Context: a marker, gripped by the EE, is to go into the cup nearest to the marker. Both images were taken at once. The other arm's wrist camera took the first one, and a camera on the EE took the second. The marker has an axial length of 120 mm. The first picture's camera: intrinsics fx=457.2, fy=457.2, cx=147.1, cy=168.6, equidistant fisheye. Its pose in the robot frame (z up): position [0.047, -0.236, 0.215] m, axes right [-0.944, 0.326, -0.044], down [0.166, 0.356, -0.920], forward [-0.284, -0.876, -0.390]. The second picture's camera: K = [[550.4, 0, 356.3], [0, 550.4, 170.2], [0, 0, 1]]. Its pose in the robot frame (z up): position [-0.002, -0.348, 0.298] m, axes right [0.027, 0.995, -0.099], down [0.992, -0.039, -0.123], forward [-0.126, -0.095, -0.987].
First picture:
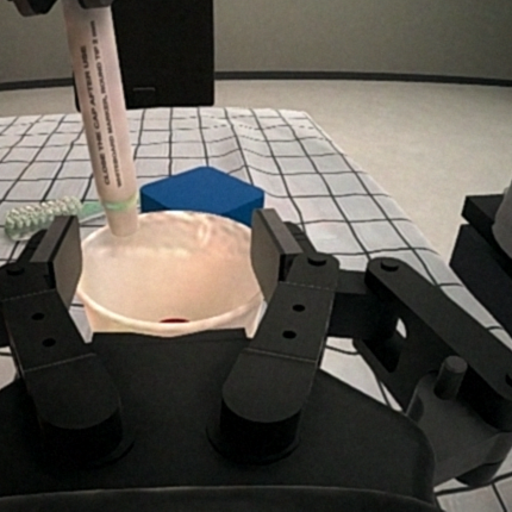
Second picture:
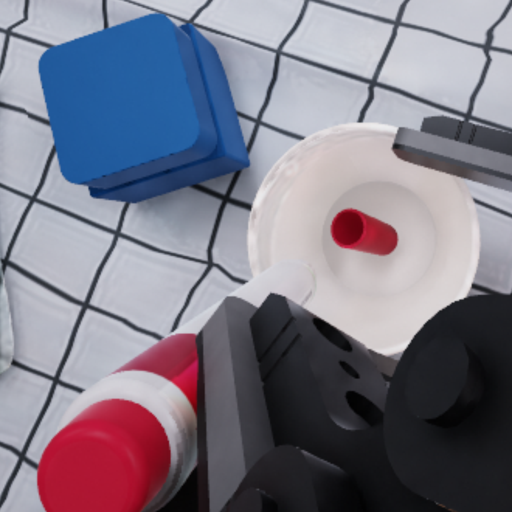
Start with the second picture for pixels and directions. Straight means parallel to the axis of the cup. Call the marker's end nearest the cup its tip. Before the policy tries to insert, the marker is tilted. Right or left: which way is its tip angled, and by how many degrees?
Left, 2 degrees
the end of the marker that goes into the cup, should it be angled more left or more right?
right
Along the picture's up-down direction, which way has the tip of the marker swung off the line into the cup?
Upward
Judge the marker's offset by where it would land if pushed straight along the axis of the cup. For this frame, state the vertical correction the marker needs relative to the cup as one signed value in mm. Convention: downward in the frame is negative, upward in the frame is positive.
+12.5 mm
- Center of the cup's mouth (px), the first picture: [172, 258]
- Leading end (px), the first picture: [124, 229]
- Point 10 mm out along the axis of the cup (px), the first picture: [171, 235]
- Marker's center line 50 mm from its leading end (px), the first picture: [102, 105]
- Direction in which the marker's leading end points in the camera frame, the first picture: [0.13, 0.89, 0.44]
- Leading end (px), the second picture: [298, 276]
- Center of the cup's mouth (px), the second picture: [360, 236]
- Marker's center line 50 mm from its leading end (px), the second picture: [260, 314]
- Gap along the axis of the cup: 0.0047 m
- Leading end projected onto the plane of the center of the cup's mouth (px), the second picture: [301, 275]
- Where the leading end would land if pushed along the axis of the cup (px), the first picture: [125, 239]
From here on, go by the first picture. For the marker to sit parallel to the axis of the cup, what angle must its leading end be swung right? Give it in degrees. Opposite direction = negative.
-5
